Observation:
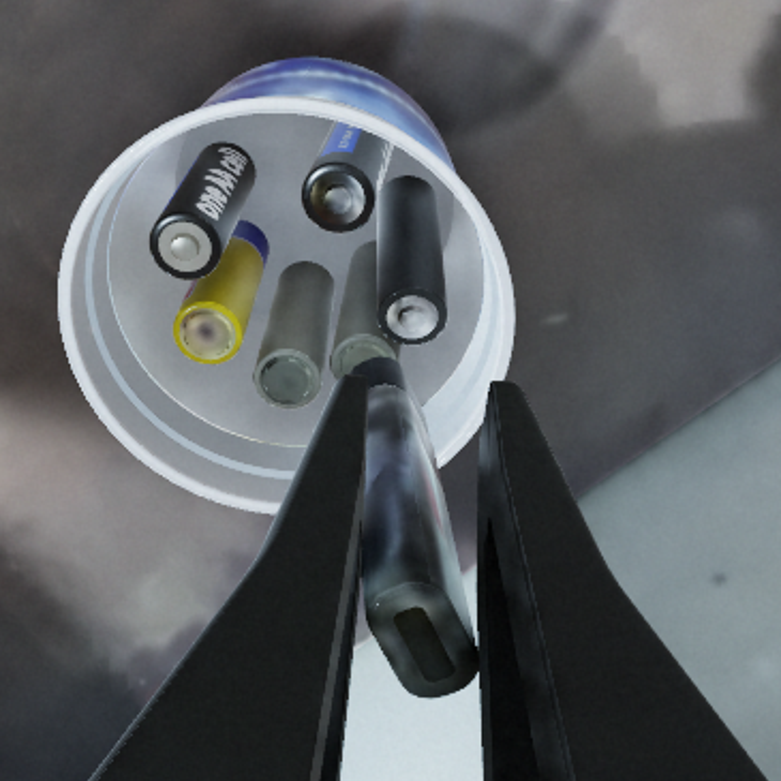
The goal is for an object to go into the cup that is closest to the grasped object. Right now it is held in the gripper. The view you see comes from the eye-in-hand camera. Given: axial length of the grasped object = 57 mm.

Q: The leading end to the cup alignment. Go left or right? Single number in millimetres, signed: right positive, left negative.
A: -18.0
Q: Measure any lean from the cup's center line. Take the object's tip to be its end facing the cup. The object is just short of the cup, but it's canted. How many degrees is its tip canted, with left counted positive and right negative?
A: +5°
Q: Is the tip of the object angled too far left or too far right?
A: Too far left
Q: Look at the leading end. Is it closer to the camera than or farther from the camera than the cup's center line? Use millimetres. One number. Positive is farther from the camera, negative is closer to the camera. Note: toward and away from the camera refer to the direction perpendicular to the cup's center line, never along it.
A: -4.0
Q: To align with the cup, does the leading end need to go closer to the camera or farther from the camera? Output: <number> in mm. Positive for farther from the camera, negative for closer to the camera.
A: 4.0
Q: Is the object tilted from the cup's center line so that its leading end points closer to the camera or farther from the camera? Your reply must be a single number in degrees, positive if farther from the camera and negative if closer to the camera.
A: 1
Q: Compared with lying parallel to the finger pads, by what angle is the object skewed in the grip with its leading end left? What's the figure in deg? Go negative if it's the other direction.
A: 5
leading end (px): [387, 400]
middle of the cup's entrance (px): [287, 328]
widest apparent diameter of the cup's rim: 433 px
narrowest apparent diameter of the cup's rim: 388 px
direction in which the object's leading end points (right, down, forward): [-0.08, -0.48, 0.88]
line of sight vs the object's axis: 29°
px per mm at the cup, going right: 5.6
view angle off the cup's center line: 26°
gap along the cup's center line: 29.6 mm
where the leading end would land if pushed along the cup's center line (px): [389, 321]
